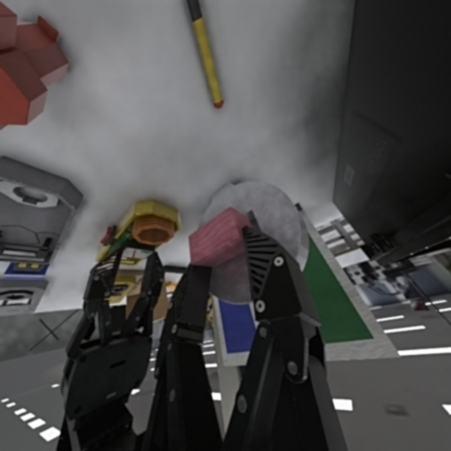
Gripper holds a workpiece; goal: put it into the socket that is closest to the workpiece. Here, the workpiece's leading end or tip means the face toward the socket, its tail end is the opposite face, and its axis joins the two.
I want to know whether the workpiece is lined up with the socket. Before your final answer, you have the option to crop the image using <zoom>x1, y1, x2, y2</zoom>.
<zoom>170, 210, 280, 320</zoom>
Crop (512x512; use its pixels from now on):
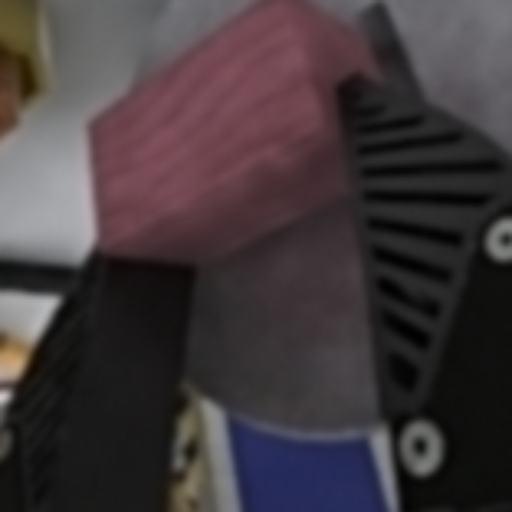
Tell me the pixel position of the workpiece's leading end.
(281, 154)
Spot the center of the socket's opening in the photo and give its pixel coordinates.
(297, 118)
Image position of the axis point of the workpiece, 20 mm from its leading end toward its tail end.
(227, 136)
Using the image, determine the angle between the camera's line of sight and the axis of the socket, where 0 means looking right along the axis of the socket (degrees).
39
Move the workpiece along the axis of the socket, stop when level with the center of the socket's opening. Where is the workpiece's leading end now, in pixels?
(288, 157)
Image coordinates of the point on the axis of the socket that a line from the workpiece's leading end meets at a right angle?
(289, 115)
